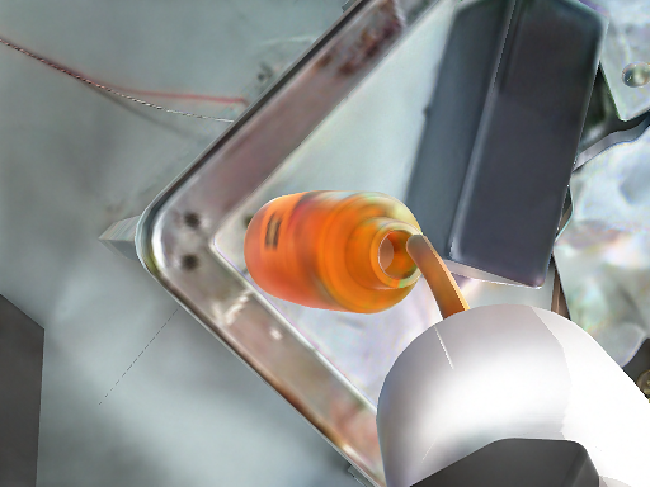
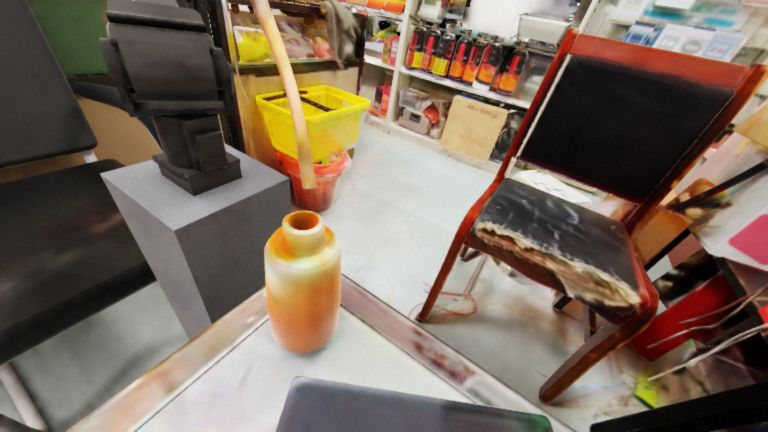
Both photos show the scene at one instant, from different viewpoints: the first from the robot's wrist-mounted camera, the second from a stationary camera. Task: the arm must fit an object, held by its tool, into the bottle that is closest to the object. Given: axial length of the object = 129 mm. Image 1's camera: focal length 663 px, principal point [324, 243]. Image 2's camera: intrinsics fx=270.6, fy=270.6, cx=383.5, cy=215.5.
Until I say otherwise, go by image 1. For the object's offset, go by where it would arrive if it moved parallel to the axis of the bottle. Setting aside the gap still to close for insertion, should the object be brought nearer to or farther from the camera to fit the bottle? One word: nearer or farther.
farther

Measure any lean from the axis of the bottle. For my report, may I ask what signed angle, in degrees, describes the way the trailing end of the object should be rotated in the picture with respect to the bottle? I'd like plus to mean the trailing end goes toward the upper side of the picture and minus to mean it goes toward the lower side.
+16°

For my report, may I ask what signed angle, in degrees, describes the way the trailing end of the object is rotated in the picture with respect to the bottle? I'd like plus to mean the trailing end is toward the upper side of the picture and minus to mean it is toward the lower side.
-16°

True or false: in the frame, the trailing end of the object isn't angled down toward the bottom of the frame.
False

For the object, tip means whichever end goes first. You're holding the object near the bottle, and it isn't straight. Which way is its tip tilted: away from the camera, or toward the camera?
away

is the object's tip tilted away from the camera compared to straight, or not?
yes

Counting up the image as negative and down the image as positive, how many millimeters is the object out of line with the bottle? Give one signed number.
-3.1 mm

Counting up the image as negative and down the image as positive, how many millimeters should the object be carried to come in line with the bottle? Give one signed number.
+3.1 mm

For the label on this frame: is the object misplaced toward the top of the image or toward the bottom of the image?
Top
